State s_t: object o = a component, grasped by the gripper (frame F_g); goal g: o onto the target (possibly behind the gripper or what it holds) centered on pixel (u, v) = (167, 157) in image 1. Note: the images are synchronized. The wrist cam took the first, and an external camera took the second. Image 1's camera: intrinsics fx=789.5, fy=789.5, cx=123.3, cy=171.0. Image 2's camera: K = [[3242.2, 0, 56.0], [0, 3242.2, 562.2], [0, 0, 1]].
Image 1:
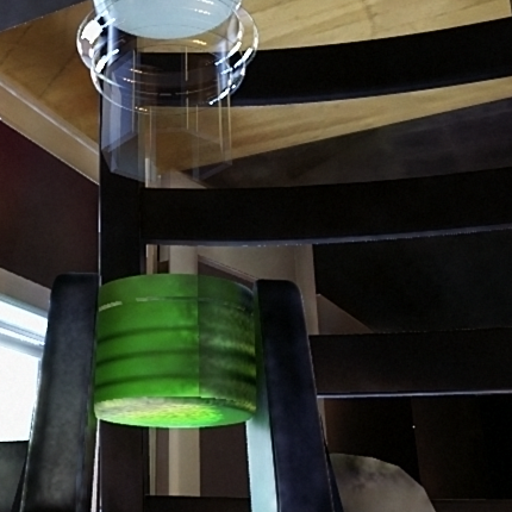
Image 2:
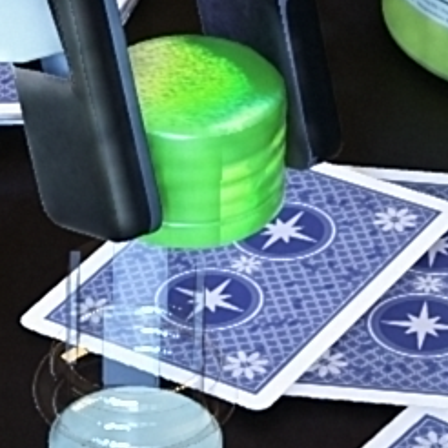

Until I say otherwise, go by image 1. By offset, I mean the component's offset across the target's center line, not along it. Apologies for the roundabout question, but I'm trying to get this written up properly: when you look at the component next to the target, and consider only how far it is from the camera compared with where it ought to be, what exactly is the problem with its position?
It's too far from the camera

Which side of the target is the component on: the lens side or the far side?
the far side

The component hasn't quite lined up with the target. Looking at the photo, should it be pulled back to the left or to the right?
It should be pulled back to the left.

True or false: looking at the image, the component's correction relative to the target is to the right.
False

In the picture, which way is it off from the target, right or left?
right
